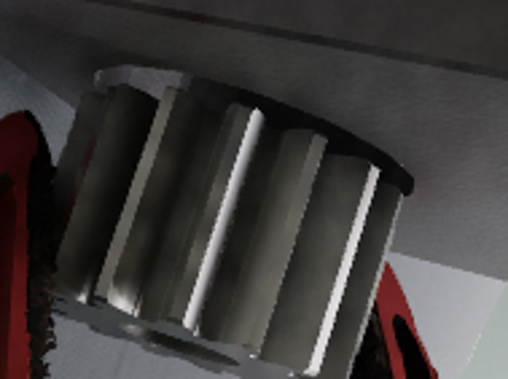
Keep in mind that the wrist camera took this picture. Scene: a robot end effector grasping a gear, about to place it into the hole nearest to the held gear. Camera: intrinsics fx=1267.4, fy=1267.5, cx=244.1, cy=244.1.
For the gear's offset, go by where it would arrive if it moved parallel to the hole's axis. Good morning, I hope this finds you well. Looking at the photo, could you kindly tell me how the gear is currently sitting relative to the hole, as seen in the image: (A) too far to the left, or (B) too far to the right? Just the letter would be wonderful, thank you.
A
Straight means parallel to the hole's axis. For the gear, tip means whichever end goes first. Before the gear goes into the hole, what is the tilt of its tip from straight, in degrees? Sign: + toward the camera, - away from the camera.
-2.9°
